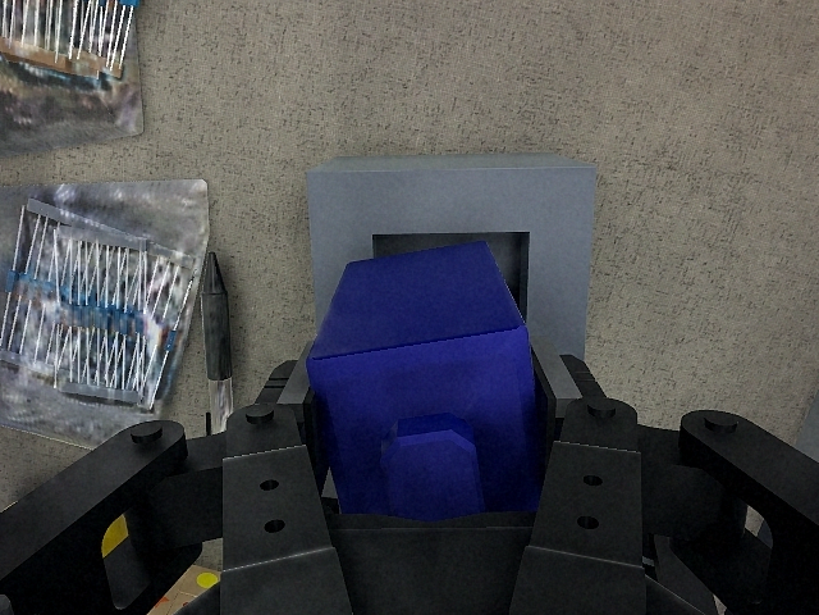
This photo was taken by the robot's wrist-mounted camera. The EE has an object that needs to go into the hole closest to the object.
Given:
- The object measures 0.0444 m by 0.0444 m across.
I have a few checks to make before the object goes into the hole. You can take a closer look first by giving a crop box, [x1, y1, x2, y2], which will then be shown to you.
[220, 120, 590, 490]
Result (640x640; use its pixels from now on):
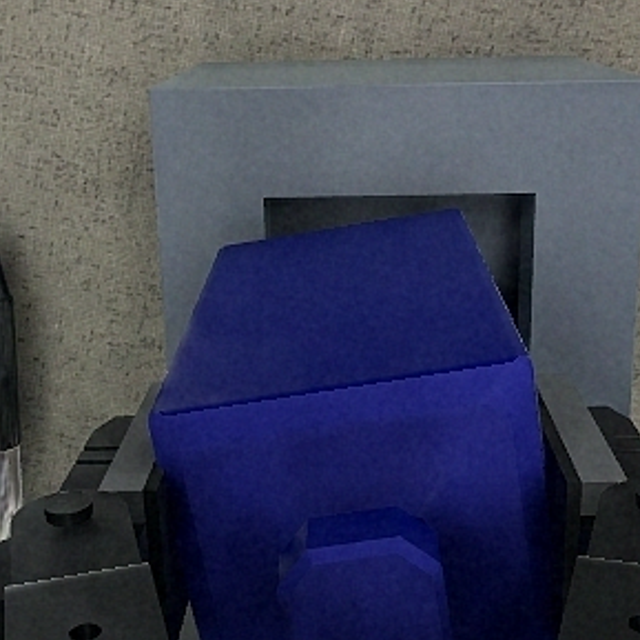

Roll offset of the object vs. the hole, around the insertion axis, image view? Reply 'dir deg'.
ccw 8

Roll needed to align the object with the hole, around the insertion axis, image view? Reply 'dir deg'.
cw 8

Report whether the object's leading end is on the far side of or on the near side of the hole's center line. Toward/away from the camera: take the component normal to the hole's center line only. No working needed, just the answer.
Far side

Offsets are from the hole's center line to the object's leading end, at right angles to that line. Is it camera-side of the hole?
No.

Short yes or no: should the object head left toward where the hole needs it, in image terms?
No

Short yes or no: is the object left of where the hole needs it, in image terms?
Yes

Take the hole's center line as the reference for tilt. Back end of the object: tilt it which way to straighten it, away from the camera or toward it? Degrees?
Toward the camera, 2°

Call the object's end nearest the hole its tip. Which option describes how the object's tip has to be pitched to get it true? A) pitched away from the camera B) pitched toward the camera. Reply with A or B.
A

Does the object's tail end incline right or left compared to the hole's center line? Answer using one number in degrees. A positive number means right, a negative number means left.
0

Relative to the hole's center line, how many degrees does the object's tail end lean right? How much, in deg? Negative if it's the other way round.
0

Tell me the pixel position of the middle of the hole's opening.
[399, 325]

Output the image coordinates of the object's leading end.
[358, 341]

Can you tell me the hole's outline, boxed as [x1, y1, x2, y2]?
[262, 191, 536, 450]

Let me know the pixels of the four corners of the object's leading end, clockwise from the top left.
[217, 245], [461, 205], [491, 432], [263, 466]

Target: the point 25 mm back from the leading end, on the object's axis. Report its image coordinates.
[360, 392]

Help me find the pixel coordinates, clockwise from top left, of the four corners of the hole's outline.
[262, 196], [536, 191], [527, 446], [272, 450]

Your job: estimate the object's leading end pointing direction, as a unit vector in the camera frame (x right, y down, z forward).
[0.01, -0.32, 0.95]

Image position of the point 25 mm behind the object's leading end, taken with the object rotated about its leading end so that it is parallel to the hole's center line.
[360, 387]

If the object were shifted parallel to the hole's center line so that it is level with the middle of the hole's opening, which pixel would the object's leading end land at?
[357, 337]

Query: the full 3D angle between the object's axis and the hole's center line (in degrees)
2
